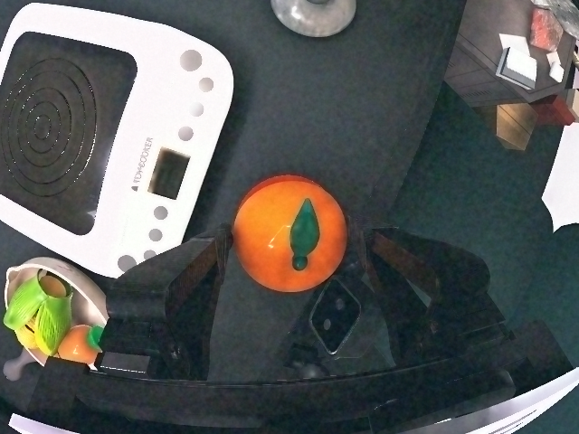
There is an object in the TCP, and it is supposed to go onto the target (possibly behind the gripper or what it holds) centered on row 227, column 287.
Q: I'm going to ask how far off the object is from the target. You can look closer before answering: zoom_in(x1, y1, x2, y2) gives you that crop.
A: zoom_in(190, 130, 370, 310)
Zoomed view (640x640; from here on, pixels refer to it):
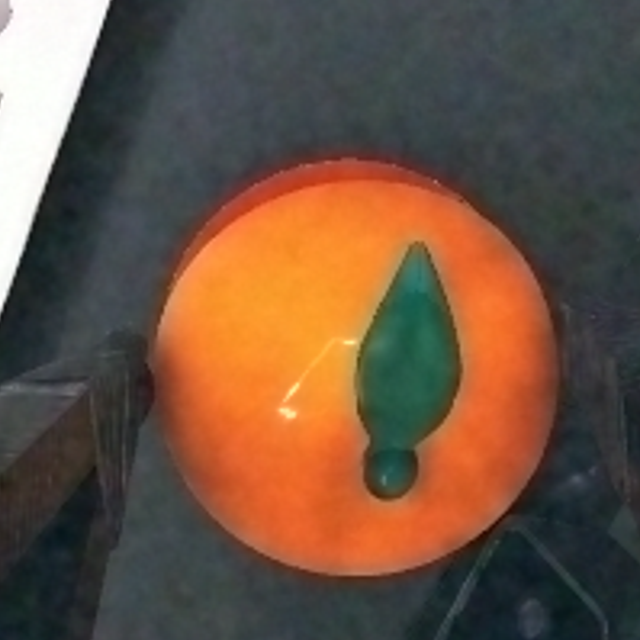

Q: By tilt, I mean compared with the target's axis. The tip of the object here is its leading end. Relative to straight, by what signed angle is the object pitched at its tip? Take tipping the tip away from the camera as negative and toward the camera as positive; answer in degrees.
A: +11°

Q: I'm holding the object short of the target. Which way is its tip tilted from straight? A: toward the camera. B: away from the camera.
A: A

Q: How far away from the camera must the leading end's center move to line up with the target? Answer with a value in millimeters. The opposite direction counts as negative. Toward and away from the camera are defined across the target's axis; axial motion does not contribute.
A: 0

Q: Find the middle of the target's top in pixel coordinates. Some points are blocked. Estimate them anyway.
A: (347, 345)

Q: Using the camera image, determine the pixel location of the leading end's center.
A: (355, 370)

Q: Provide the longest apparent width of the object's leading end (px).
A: 398 px

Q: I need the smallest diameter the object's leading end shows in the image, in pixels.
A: 347 px

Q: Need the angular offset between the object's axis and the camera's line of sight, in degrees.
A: 29°

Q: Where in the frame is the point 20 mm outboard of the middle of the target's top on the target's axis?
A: (359, 384)

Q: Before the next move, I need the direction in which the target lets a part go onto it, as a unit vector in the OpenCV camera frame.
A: [-0.09, -0.25, 0.96]

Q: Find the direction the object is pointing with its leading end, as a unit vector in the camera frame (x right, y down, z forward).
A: [-0.11, -0.43, 0.90]

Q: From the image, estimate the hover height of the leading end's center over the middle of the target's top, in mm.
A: 14 mm

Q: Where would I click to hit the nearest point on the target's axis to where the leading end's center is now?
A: (355, 372)

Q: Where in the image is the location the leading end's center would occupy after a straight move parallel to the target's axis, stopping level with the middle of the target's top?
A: (346, 342)

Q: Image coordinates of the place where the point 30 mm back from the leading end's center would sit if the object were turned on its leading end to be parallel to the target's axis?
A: (379, 445)
